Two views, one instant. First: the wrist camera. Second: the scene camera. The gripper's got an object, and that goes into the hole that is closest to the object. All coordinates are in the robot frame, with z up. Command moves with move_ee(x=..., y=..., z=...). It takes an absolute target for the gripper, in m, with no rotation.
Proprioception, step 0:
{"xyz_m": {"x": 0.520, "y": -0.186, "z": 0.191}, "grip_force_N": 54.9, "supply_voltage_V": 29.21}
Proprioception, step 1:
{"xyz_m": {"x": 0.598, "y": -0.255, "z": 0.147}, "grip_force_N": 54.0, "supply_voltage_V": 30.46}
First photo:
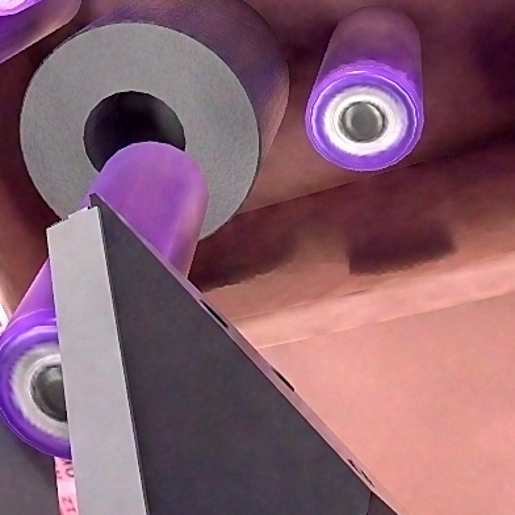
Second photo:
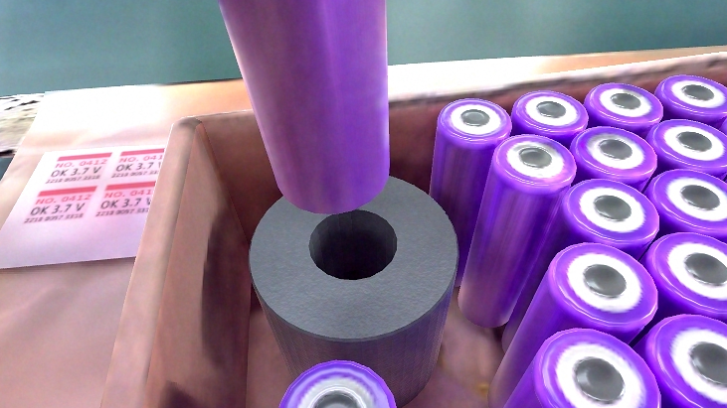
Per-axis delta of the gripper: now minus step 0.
{"x": 0.078, "y": -0.069, "z": -0.044}
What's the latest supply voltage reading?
30.46 V
